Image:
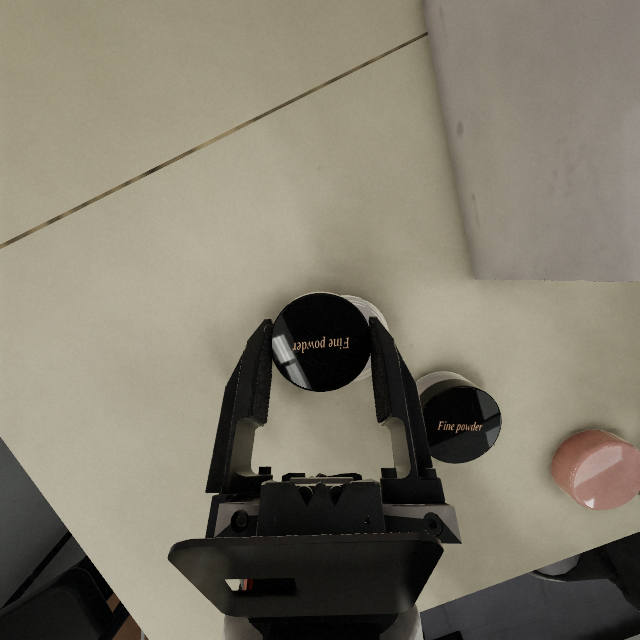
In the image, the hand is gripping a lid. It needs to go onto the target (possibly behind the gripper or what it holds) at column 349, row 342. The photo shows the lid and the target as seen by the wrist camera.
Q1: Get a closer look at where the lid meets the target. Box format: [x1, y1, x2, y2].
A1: [200, 120, 480, 400]
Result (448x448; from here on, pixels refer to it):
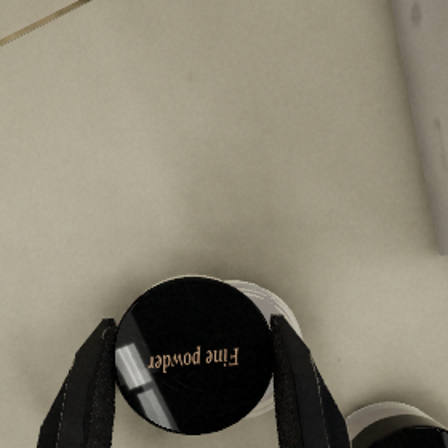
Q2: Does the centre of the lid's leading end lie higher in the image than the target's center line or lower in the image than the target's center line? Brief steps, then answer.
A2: Leading end at (192, 350), target at (238, 356)
Gap along the axis ≈ 5.8 mm
Pushed straight on, it lands at (192, 346)
Its miss has a component of 10.2 px up in the image
Scale that way ≈ 2.69 px/mm
Offset = 10.2 / 2.69 = 3.8 mm
Answer: higher
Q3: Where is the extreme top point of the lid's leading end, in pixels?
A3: (192, 274)
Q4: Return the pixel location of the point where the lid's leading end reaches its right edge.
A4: (268, 350)
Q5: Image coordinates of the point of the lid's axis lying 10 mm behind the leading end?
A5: (193, 357)
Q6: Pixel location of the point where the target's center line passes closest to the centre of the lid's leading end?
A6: (240, 360)
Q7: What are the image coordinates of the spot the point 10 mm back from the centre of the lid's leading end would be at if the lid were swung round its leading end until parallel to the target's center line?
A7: (193, 358)
